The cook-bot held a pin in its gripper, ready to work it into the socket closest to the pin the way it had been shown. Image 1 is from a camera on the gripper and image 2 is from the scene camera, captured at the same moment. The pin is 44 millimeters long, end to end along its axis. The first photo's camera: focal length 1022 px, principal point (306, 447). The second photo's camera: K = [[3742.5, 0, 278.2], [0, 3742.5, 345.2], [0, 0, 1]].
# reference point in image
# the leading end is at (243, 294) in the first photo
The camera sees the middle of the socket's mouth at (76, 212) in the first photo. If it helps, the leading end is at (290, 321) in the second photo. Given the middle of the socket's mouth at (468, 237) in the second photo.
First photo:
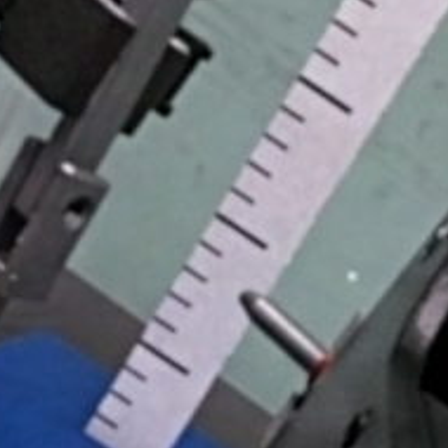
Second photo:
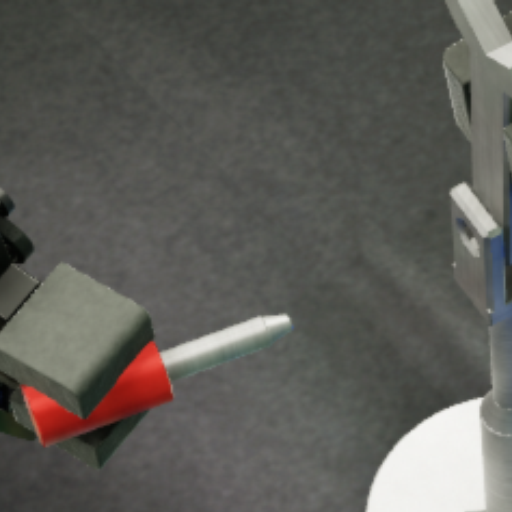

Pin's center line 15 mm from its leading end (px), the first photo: (301, 347)
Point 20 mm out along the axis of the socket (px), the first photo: (153, 276)
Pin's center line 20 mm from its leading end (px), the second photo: (172, 364)
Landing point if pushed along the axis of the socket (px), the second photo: (477, 226)
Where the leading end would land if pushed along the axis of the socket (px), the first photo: (105, 183)
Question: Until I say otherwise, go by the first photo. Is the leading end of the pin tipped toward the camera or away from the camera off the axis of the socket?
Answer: Away
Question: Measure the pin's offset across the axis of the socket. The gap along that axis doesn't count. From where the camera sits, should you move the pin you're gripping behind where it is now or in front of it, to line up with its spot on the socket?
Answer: In front
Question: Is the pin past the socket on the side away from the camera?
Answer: Yes
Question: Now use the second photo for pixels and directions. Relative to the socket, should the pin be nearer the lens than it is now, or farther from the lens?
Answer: Farther
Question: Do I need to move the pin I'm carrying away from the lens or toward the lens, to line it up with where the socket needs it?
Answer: I need to move it away from the lens.
